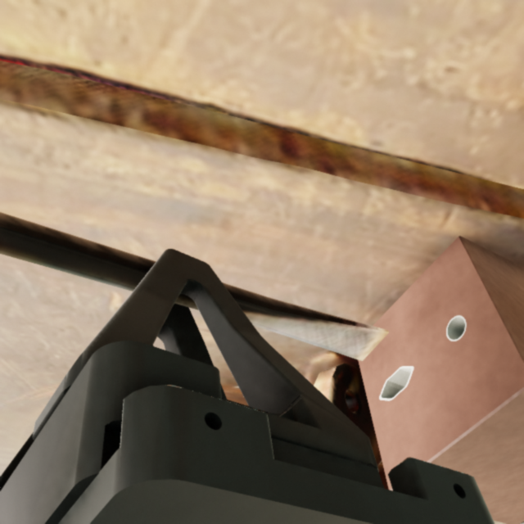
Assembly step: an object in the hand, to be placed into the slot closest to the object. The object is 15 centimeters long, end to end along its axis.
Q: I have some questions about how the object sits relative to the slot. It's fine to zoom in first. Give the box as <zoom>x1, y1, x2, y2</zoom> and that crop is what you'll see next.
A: <zoom>230, 230, 510, 510</zoom>
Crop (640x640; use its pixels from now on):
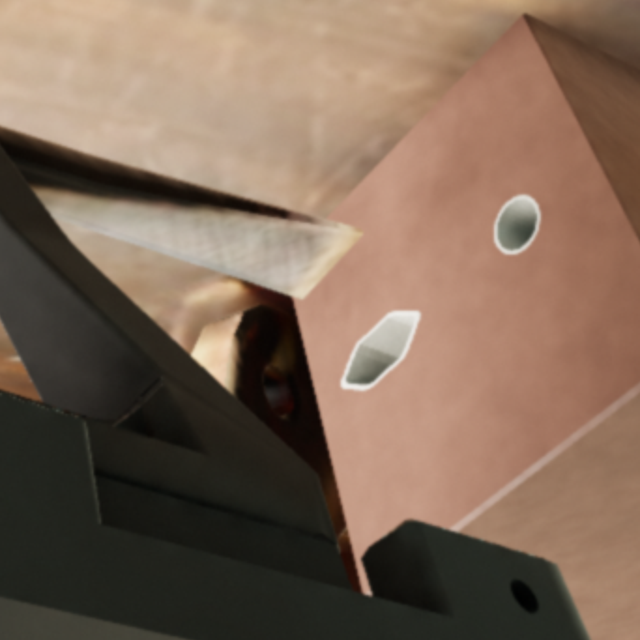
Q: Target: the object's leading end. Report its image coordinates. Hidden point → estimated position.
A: (331, 264)
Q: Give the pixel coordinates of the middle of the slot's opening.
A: (379, 350)
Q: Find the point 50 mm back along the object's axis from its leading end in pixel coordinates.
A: (72, 186)
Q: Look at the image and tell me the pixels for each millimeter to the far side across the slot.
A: 3.7
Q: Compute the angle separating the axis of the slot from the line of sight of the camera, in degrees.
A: 53.0°
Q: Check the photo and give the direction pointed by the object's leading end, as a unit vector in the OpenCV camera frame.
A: [0.83, 0.29, 0.48]
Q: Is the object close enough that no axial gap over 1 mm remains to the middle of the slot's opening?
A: no
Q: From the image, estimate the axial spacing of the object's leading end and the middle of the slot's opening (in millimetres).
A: 18.3 mm
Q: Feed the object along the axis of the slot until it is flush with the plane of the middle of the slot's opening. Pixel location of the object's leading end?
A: (419, 297)
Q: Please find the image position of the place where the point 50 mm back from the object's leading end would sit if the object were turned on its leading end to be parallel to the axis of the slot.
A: (59, 163)
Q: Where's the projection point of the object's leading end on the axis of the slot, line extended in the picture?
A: (291, 320)
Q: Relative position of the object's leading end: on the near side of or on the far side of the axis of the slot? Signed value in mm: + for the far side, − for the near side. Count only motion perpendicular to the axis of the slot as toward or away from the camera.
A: -5.6
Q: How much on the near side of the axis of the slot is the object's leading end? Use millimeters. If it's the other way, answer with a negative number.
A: 5.6
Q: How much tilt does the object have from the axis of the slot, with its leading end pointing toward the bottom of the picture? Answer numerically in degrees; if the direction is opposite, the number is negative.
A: -3.0
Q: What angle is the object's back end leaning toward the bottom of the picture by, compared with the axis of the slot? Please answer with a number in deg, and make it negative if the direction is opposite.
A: 3.0
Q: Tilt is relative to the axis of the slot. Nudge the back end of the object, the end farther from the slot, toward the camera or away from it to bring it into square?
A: Away from it
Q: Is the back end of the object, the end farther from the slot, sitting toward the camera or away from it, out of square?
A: Toward the camera
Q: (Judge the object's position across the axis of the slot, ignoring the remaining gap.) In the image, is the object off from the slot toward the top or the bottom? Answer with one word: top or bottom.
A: top
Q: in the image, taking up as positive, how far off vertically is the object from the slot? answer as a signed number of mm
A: +10.5 mm
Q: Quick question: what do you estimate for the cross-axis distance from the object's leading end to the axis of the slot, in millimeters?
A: 11.9 mm
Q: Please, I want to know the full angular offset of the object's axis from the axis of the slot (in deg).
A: 8.0°
